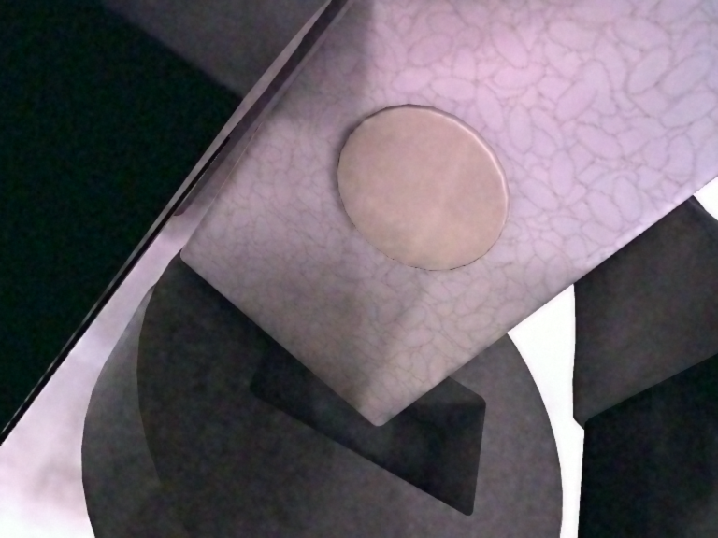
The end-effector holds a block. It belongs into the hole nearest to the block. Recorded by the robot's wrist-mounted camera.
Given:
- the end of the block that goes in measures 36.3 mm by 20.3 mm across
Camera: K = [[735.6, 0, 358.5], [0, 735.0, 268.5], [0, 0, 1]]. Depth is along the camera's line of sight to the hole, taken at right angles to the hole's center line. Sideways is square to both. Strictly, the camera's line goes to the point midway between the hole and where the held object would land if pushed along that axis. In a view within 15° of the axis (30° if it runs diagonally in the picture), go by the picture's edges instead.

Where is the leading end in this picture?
[311, 304]
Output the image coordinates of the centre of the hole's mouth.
[380, 396]
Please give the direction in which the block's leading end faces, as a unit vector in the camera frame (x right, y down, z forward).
[-0.51, 0.54, 0.67]
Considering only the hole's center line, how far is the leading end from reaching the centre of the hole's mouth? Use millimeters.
4.0 mm
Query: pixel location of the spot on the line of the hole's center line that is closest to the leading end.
[395, 384]
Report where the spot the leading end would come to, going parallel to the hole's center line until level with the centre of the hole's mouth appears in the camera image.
[298, 317]
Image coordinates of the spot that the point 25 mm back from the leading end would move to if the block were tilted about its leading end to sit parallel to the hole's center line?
[408, 200]
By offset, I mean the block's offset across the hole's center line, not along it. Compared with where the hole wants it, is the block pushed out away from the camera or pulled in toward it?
Pulled in
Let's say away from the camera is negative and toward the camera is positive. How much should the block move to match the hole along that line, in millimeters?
-1.6 mm
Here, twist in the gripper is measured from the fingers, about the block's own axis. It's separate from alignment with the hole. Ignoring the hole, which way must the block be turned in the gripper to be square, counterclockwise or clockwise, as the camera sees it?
It must be turned counterclockwise in the gripper.
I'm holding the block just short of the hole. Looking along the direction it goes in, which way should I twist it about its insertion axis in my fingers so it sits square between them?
Counterclockwise
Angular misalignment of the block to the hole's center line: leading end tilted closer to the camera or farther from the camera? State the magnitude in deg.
1.4 degrees farther
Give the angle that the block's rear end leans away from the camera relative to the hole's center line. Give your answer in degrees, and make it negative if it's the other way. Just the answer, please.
-1.4
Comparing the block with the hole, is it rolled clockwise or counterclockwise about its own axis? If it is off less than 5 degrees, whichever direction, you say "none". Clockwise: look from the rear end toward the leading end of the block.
clockwise
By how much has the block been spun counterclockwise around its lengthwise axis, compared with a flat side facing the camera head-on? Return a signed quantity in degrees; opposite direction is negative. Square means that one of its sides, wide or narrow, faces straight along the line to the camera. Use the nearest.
2.3
